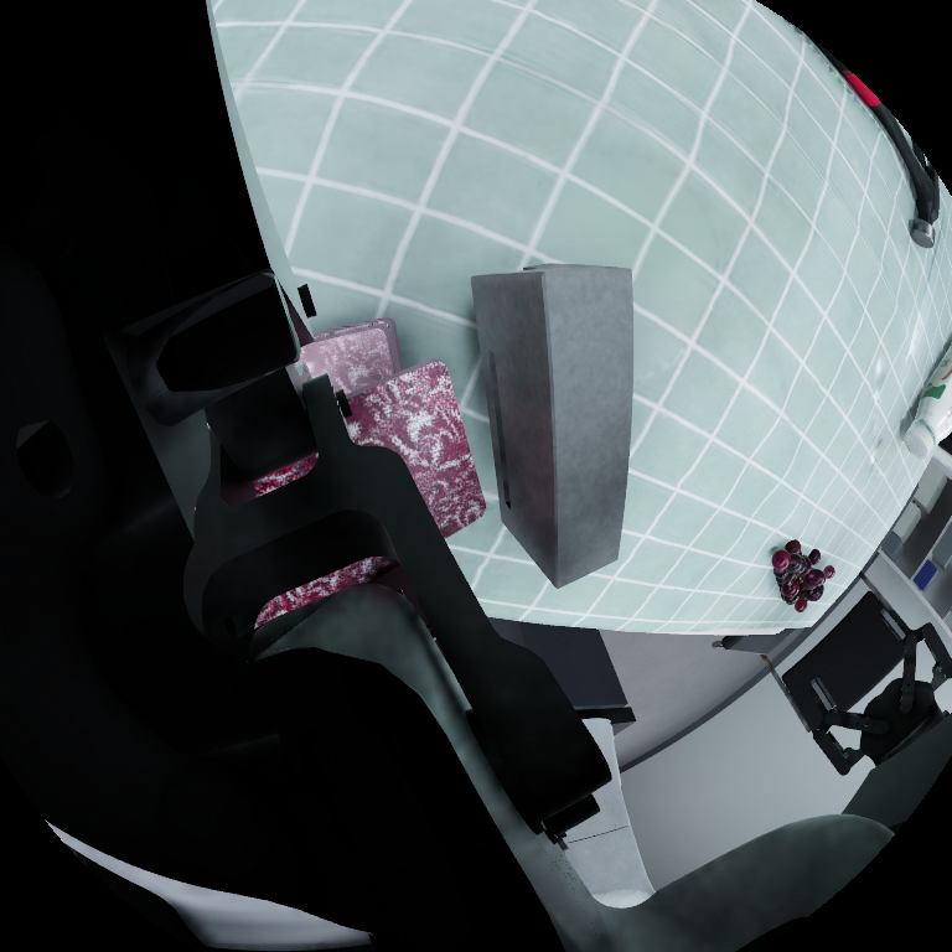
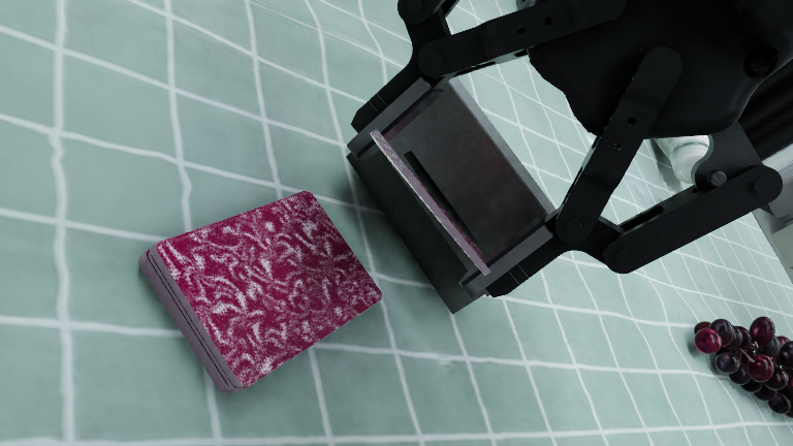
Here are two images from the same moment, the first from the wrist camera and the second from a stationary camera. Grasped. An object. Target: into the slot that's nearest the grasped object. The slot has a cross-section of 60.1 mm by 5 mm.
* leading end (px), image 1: x=467, y=439
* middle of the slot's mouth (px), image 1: x=500, y=436
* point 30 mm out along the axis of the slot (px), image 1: x=416, y=461
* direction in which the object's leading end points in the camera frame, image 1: [0.78, -0.46, 0.42]
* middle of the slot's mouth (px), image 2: x=445, y=206
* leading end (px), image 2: x=435, y=203
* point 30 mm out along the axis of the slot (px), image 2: x=425, y=212
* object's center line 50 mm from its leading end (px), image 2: x=432, y=202
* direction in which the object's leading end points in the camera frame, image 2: [0.07, -0.02, 1.00]
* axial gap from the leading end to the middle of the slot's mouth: 12 mm
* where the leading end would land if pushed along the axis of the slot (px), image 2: x=442, y=201
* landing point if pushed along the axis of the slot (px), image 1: x=500, y=430

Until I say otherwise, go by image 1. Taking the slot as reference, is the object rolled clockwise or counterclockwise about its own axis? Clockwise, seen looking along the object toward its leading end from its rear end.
counterclockwise

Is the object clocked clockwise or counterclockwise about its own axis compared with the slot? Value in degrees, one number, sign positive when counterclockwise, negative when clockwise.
4

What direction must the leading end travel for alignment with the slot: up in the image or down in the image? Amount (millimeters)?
down, 2 mm

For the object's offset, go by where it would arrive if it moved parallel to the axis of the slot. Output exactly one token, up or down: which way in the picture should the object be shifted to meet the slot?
down

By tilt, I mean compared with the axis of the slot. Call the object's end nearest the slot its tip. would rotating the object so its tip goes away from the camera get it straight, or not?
no

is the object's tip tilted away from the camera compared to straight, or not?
yes
